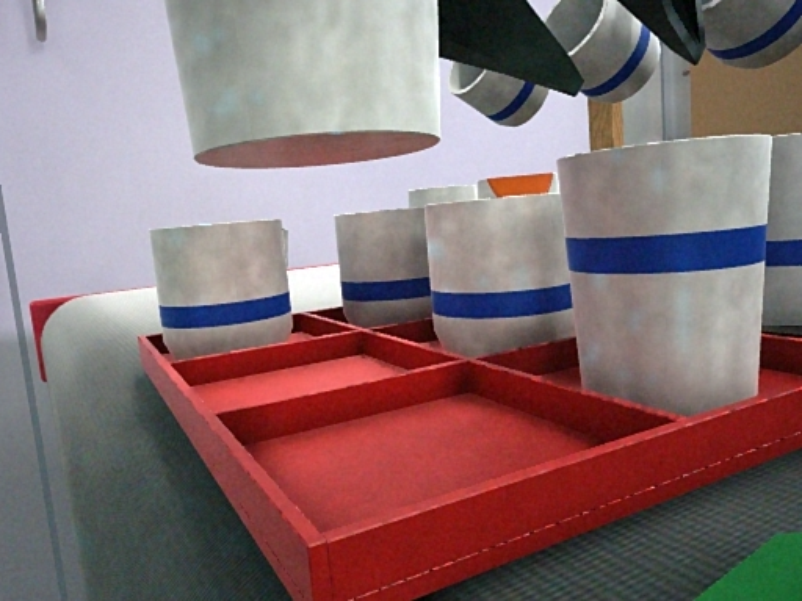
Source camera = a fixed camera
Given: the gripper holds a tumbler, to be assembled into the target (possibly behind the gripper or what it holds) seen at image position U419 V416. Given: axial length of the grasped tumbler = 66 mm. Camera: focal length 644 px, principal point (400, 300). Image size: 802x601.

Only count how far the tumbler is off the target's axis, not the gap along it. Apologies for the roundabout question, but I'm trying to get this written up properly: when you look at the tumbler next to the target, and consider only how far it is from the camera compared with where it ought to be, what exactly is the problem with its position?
It's too close to the camera

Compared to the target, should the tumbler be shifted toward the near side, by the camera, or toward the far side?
Toward the far side, 18.8 mm.

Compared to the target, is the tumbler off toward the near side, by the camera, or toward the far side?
Toward the near side, 18.8 mm.

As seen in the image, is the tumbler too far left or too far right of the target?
Too far left

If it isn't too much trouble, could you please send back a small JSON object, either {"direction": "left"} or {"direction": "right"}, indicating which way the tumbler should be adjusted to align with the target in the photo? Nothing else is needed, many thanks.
{"direction": "right"}
